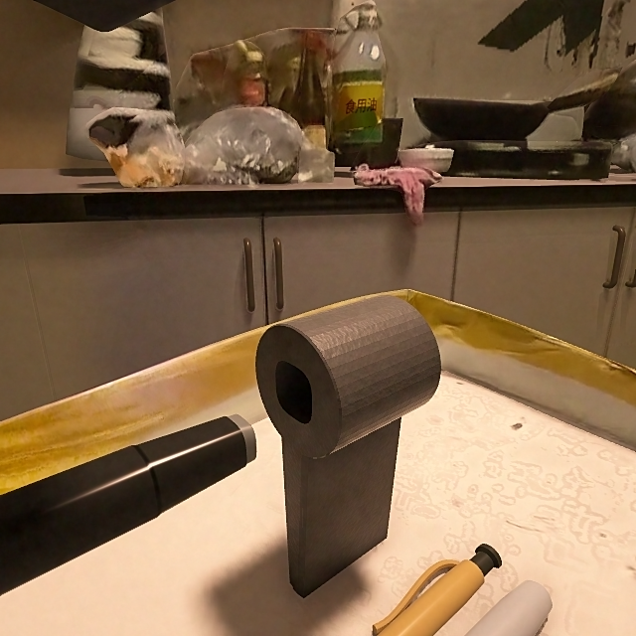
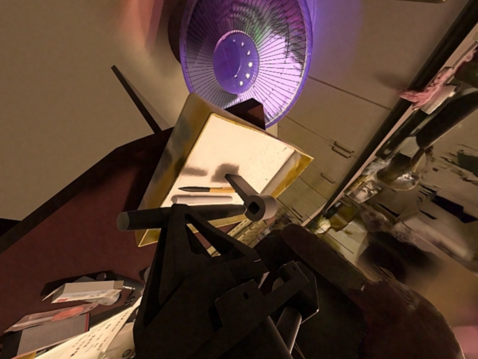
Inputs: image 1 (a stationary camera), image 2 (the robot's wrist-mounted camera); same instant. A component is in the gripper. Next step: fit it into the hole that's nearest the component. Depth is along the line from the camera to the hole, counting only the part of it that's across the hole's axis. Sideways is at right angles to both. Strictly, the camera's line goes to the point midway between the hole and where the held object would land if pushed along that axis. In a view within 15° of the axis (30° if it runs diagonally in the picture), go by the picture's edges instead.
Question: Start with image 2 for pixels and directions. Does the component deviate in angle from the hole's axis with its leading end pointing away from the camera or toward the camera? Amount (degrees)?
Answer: 0.0°
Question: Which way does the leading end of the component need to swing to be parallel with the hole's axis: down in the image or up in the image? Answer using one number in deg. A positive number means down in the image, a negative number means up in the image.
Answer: -1.2
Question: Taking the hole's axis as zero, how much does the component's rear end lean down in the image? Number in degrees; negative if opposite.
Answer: -1.2
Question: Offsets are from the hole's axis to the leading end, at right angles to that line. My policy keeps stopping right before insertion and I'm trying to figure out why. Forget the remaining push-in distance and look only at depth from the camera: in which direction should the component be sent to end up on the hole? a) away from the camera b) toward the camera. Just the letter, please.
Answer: b
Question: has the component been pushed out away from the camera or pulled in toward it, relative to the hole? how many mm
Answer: pushed out away from the camera, 6 mm
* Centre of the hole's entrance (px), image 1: (293, 392)
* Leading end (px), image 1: (246, 435)
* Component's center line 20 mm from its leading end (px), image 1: (169, 469)
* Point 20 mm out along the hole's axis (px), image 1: (229, 417)
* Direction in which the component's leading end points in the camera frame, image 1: [0.77, -0.24, 0.59]
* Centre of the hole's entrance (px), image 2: (253, 208)
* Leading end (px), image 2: (243, 209)
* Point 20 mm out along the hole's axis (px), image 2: (246, 209)
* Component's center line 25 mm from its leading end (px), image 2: (232, 210)
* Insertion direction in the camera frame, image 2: [0.58, 0.07, 0.81]
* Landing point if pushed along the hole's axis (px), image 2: (250, 208)
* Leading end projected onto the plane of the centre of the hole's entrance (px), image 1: (303, 411)
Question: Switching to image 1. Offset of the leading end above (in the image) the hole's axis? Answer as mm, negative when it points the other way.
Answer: -6
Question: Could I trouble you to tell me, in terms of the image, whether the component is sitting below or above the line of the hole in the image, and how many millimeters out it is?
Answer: Below, 6 mm
